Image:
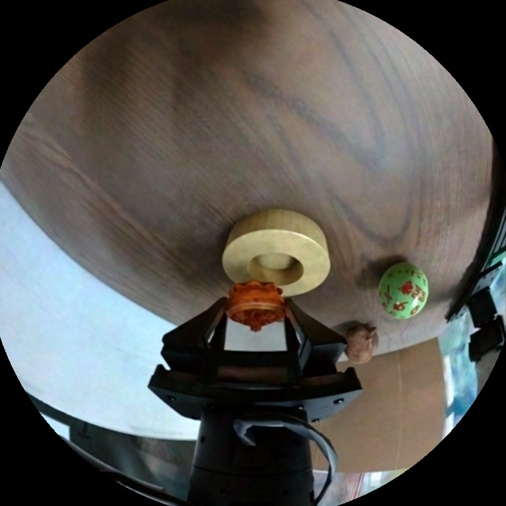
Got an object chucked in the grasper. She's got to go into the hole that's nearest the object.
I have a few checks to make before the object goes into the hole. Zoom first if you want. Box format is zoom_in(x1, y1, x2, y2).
zoom_in(170, 210, 330, 370)
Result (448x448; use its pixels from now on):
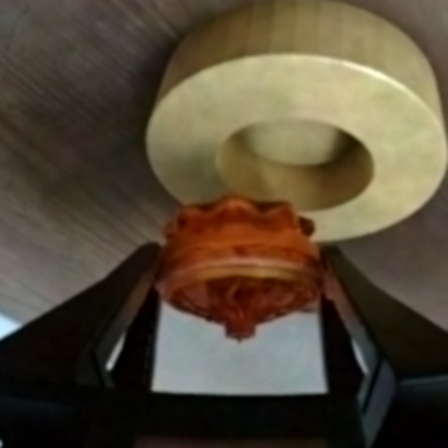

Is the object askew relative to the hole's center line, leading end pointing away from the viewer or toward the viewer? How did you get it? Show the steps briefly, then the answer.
Leading end at (239,231)
30 mm back along its center line: (240,319)
If it were straight, that would be at (226,316)
The difference has a component of 1.8 px away from the viewer
At about 1.06 px/mm, that's 1.8 / 1.06 = 1.7 mm
Its back end leans asin(1.7 / 30) = 3° that way, so its leading end points toward the viewer
Final answer: toward

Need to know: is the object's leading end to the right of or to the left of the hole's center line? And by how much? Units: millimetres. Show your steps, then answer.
Leading end at (239,231), hole at (295,170)
Gap along the axis ≈ 21.3 mm
Pushed straight in, it lands at (247,178)
Its miss has a component of 47.1 px to the left
Scale that way ≈ 2.91 px/mm
Offset = 47.1 / 2.91 = 16.2 mm
Final answer: 16.2 mm left

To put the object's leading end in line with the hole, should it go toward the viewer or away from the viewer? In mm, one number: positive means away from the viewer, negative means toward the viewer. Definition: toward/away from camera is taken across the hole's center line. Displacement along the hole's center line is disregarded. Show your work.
Leading end at (239,231), hole at (295,170)
Gap along the axis ≈ 21.3 mm
Pushed straight in, it lands at (247,178)
Its miss has a component of 12.6 px away from the viewer
Scale that way ≈ 1.67 px/mm
Offset = 12.6 / 1.67 = 7.5 mm
Final answer: -7.5

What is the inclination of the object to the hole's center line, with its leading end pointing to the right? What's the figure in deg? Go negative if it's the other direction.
-8

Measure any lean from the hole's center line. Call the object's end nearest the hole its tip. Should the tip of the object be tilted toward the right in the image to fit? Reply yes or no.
yes
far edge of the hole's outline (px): (287,211)
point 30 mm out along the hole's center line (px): (288,249)
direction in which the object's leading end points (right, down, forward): [0.00, -0.79, 0.61]
